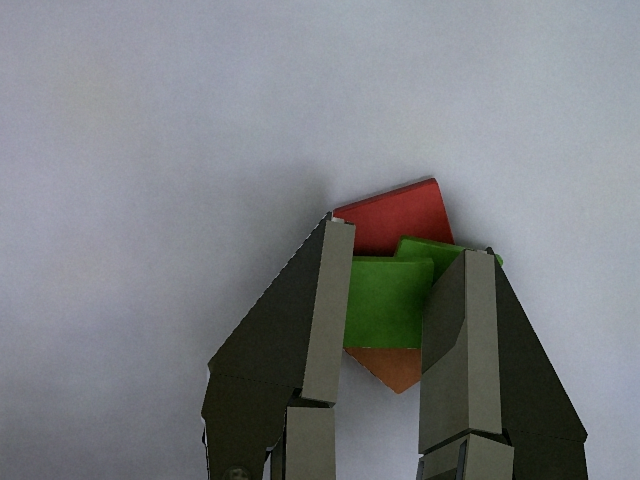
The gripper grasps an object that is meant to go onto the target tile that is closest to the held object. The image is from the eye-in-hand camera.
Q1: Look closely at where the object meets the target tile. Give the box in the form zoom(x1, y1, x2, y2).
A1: zoom(180, 80, 560, 460)
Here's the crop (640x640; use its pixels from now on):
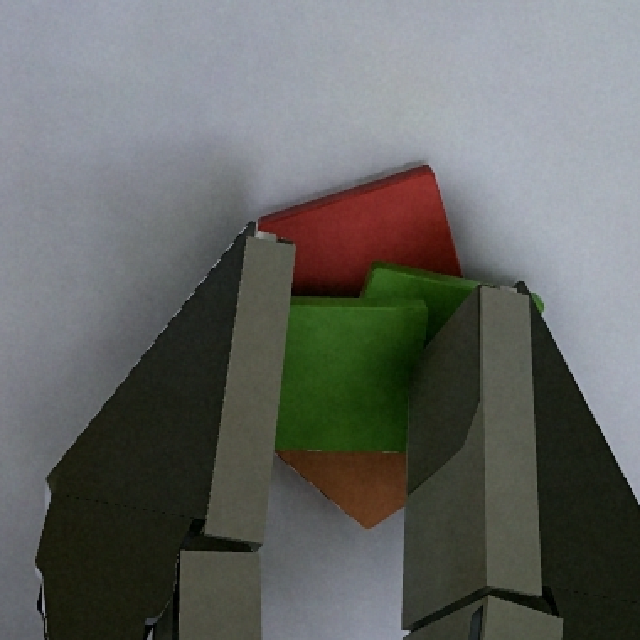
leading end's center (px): (330, 371)
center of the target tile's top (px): (432, 360)
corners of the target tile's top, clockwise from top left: (373, 267), (548, 304), (484, 443), (324, 412)
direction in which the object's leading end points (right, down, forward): [0.02, -0.48, 0.88]
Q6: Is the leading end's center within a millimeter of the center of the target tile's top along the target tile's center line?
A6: yes
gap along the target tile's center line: 0 mm
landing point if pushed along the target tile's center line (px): (330, 370)
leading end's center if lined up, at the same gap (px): (432, 361)
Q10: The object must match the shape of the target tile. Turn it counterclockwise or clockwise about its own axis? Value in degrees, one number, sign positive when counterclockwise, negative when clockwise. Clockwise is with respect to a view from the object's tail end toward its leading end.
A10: -12.4
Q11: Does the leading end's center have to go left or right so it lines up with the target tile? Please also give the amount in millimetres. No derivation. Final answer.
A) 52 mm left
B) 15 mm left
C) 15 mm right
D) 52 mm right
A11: C
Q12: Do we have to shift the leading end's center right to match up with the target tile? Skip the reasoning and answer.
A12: yes
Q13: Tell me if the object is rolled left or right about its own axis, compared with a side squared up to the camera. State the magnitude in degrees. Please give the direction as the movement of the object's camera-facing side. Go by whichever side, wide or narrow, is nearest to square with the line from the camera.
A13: right, 8.9°
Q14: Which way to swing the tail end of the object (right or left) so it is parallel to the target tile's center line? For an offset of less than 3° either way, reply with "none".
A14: none
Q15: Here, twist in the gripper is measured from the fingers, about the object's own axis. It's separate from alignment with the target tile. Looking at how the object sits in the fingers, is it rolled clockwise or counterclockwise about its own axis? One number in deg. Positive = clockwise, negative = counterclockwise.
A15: -11.8
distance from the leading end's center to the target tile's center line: 15 mm
